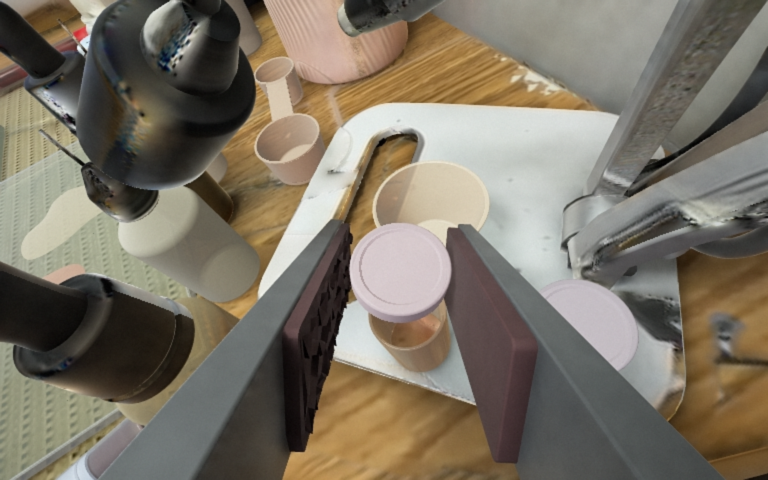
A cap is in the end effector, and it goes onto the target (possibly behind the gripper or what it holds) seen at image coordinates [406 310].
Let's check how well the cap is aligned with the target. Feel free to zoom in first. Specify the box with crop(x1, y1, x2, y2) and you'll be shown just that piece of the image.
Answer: crop(310, 220, 520, 430)
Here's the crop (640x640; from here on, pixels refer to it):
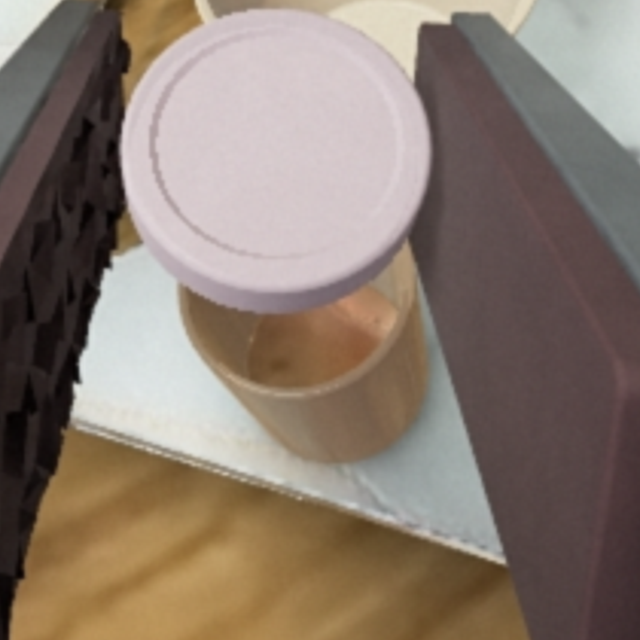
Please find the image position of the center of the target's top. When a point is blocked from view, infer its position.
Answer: (293, 276)
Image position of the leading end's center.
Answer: (273, 168)
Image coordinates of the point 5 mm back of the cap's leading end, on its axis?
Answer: (275, 141)
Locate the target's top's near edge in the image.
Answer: (339, 391)
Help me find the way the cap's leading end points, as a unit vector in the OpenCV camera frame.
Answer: [0.00, 0.48, 0.88]
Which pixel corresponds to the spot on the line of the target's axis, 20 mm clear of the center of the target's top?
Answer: (254, 184)
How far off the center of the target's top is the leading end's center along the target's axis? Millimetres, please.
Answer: 14.1 mm
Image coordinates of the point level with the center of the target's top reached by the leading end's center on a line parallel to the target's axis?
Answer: (297, 233)
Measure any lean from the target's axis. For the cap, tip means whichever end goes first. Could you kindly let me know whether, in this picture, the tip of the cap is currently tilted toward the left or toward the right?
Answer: The tip is tilted toward the left.
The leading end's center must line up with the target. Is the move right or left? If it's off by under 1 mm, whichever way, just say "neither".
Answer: left
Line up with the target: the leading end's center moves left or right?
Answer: left
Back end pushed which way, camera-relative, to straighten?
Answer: Away from the camera.
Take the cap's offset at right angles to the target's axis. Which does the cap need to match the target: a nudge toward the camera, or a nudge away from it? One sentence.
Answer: It needs a nudge toward the camera.
